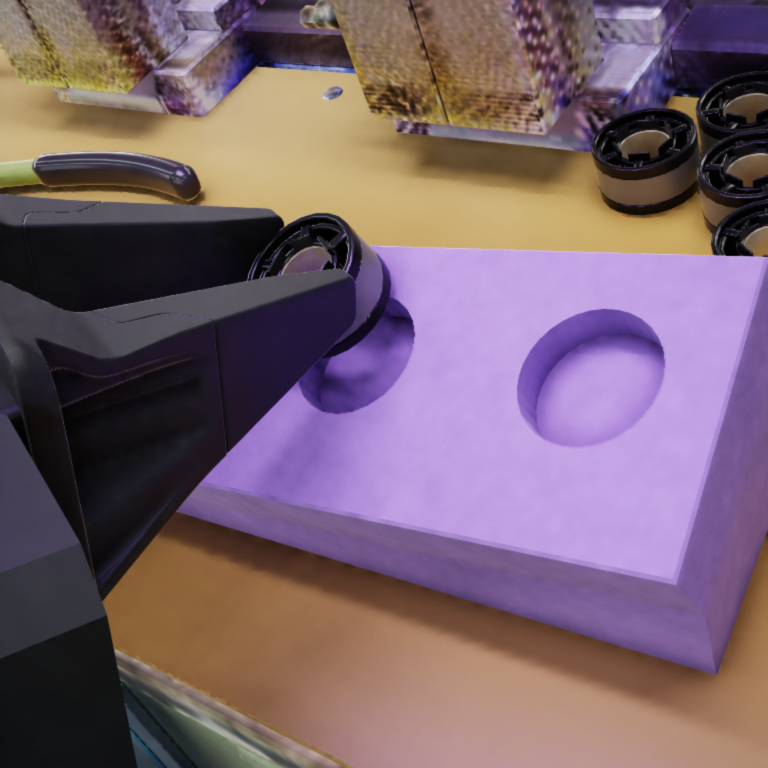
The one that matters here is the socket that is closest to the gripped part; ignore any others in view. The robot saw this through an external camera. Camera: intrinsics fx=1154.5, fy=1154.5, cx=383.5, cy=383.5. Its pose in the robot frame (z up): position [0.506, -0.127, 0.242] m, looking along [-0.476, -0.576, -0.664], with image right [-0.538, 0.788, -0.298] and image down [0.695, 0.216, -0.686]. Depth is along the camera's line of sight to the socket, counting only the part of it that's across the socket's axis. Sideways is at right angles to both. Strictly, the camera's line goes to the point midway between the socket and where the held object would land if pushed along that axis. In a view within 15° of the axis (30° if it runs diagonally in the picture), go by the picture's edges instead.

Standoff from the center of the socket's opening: 1.8 mm
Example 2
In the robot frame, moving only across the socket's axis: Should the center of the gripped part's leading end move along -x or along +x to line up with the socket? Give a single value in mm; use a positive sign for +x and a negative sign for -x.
8.8
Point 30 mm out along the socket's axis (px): (268, 271)
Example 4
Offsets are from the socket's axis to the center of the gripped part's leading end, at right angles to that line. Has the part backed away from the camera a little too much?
Yes
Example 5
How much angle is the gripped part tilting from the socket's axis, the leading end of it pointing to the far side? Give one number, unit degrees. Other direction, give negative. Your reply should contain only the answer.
-1
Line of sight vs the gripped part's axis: 48°
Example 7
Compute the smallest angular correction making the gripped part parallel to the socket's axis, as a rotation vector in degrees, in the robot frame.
[-1, -1, 0]
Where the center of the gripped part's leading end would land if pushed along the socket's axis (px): (341, 307)
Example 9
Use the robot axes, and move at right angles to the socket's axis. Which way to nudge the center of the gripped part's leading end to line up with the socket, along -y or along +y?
+y
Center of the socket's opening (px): (354, 352)
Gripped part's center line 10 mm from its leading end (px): (309, 277)
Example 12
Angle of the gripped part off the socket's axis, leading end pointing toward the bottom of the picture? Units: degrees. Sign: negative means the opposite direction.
-1
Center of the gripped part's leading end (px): (337, 303)
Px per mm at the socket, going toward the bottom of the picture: 5.0
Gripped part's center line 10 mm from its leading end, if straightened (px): (310, 277)
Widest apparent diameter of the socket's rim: 136 px
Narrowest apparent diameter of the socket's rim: 96 px
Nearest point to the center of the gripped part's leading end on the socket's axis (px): (350, 348)
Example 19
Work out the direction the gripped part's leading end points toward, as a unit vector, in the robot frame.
[-0.31, 0.09, -0.95]
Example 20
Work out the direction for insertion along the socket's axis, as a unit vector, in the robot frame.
[-0.29, 0.07, -0.95]
